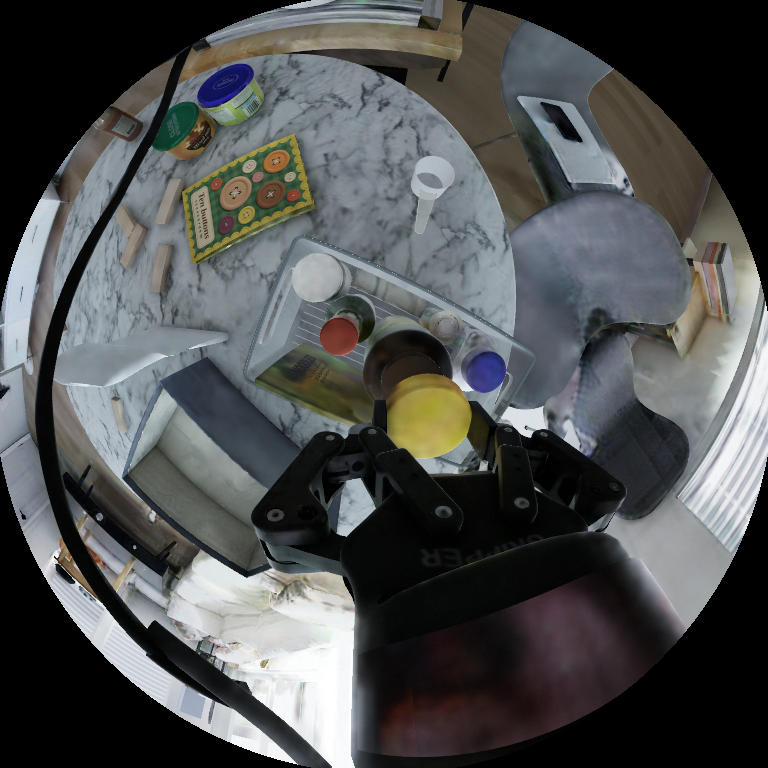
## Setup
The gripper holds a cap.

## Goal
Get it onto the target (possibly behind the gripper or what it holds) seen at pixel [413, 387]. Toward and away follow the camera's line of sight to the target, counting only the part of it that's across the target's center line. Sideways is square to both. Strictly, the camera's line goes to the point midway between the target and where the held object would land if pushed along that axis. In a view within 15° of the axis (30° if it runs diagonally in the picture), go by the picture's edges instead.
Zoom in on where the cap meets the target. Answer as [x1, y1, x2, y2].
[340, 310, 510, 480]
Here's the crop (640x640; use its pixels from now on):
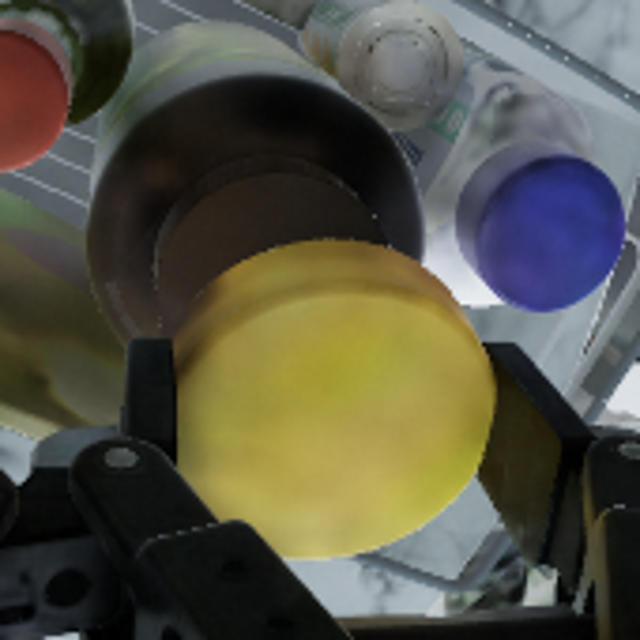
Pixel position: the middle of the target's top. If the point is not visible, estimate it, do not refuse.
(276, 290)
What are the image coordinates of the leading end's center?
(318, 385)
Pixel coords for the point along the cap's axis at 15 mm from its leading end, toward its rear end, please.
(332, 439)
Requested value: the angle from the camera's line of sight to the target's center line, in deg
22.2°
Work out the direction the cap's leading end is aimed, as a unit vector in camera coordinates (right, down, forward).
[-0.03, -0.47, 0.88]
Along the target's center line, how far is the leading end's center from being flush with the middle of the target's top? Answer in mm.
38 mm
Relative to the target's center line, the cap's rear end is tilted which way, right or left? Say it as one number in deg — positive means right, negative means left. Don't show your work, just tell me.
-3.8
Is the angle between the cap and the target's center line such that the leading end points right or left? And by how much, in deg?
Right, 3.8°
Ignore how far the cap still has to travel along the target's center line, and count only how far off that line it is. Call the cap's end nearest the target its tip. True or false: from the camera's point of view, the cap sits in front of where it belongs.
False
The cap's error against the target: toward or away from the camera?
Away
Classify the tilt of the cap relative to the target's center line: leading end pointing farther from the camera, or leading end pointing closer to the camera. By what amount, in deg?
Closer, 7.4°
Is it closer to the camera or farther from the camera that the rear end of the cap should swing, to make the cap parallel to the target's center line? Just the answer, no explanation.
Closer
